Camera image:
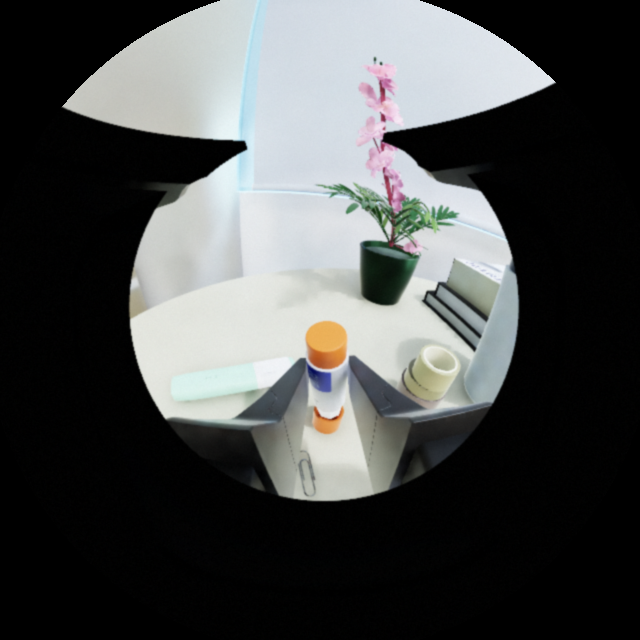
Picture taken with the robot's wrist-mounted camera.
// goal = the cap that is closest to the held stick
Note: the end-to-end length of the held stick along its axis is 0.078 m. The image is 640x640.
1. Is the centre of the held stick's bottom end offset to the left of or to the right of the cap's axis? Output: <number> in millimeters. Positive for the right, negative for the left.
0.0
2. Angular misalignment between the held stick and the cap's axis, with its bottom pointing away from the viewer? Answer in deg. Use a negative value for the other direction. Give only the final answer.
13
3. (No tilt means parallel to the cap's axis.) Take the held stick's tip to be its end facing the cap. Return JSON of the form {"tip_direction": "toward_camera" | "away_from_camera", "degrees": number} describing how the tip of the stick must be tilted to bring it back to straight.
{"tip_direction": "toward_camera", "degrees": 13}
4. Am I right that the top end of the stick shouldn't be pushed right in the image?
No
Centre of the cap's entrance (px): (329, 409)
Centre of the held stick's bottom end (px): (329, 407)
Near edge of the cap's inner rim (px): (326, 420)
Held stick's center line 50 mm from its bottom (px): (327, 370)
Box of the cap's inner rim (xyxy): [316, 399, 341, 420]
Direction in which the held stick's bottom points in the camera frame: [0.05, 0.71, 0.71]
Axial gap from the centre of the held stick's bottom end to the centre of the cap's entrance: 2.5 mm
